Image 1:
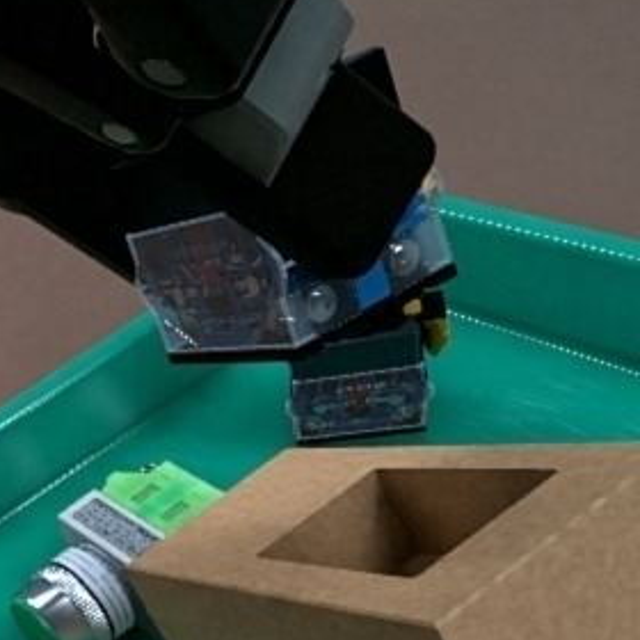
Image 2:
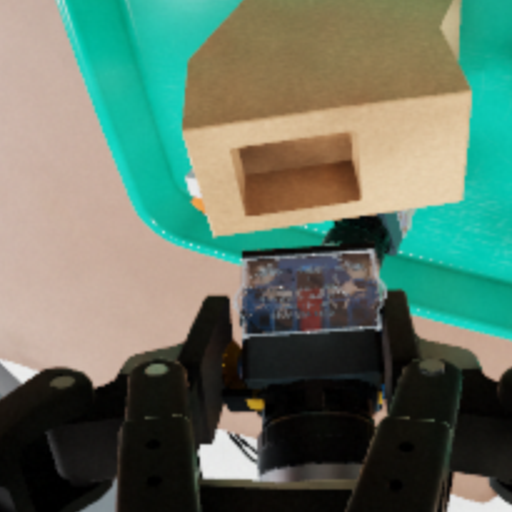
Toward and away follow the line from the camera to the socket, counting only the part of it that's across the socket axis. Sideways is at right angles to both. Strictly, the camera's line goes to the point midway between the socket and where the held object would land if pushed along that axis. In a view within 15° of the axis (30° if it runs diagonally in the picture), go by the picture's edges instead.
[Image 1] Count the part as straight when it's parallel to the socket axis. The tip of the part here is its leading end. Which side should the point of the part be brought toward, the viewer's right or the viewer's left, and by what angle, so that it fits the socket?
The viewer's right, 8°
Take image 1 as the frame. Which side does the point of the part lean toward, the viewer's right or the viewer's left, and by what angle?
The viewer's left, 8°
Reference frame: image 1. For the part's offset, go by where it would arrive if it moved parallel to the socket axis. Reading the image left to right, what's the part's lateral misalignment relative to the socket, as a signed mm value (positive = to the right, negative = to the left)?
+1.3 mm
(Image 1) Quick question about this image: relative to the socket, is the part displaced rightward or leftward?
It's displaced rightward.
